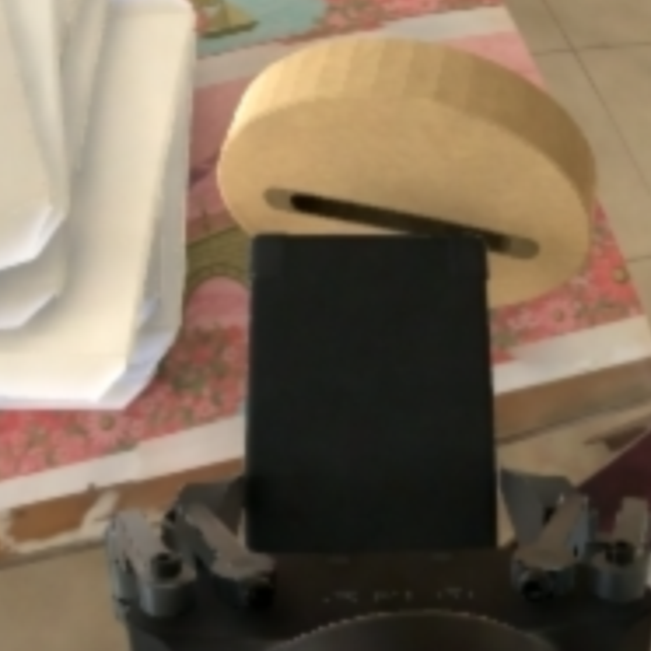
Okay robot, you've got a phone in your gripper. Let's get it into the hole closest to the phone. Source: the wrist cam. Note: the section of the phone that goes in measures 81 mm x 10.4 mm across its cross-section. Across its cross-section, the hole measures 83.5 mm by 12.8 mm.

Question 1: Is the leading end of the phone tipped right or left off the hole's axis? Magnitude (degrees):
13 degrees left
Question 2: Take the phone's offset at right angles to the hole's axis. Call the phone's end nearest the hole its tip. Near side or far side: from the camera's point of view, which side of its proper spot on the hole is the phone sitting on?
Near side
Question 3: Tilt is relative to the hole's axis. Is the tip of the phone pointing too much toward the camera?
Yes
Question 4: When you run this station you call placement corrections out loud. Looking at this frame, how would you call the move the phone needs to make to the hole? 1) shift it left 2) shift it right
2
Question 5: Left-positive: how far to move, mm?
-10.2 mm
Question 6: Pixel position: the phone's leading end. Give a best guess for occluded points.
[368, 234]
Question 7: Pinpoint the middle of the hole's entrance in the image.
[400, 222]
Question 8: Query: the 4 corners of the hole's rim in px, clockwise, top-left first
[289, 191], [515, 237], [508, 254], [291, 210]
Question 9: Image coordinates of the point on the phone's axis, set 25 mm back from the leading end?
[369, 302]
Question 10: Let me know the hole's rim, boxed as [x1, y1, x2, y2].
[289, 191, 515, 254]
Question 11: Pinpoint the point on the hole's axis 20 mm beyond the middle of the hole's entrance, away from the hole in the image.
[390, 269]
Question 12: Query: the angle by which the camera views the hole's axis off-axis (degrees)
59
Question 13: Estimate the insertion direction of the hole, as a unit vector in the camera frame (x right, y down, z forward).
[0.22, -0.93, 0.28]
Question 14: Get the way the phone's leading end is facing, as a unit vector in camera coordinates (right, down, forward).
[-0.01, -0.98, 0.22]
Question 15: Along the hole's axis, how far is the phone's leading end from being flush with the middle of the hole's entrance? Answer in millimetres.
15.3 mm
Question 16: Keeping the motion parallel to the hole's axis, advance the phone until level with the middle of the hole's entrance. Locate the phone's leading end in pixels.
[377, 197]
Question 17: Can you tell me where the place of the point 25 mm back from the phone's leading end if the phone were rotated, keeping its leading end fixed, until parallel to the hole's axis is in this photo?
[352, 298]
